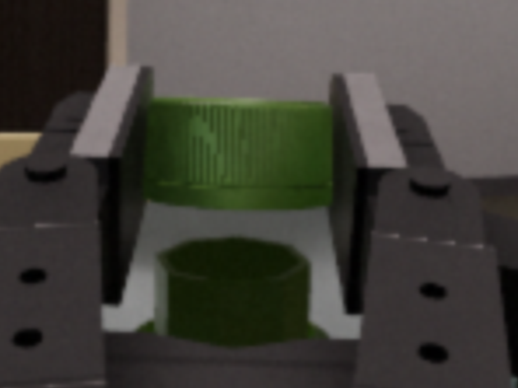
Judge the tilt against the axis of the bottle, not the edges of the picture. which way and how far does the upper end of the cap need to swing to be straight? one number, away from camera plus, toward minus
-8°
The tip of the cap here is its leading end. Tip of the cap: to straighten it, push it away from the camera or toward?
Away
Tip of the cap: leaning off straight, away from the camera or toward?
Toward
